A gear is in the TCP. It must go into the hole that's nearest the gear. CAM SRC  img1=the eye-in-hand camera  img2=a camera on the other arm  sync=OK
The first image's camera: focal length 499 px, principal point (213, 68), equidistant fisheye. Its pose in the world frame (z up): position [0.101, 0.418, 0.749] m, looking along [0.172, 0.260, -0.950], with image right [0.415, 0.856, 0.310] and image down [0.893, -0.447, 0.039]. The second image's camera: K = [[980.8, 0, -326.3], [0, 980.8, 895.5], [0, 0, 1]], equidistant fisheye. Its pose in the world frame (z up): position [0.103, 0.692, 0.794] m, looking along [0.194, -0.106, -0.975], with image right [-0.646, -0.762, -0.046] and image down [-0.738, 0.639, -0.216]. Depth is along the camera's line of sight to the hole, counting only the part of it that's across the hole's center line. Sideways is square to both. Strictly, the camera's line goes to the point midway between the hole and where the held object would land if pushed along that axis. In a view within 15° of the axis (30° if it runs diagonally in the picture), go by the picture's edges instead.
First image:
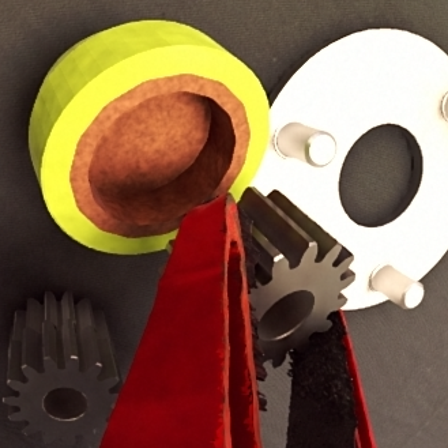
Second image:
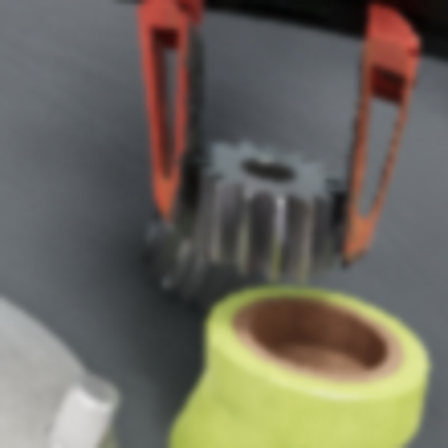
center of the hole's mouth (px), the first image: (165, 163)
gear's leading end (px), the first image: (232, 253)
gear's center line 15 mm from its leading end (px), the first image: (262, 289)
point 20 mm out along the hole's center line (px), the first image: (199, 208)
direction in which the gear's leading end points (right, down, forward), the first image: [-0.47, -0.32, 0.83]
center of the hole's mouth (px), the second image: (318, 336)
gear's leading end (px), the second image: (263, 247)
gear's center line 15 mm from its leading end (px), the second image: (266, 202)
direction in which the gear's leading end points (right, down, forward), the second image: [0.29, 0.42, 0.86]
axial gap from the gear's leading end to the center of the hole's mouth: 23.9 mm
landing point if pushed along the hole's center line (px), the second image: (262, 318)
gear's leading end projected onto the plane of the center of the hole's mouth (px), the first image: (191, 200)
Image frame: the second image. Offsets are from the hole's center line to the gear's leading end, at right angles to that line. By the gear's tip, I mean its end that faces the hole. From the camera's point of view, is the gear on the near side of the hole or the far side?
The far side.
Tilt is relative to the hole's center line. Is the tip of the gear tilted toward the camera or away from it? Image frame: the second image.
away
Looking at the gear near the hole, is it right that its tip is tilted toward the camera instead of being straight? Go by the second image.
No
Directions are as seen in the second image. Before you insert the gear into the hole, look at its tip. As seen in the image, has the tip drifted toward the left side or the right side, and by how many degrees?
The left side, 4 degrees
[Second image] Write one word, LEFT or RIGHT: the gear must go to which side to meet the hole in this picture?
RIGHT
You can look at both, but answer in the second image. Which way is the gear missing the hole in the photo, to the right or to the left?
It's missing it to the left.
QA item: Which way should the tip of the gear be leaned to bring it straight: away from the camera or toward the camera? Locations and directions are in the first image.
The tip should be leaned 5° toward the camera.
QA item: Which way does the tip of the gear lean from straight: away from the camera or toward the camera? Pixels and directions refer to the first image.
The tip leans 5° away from the camera.
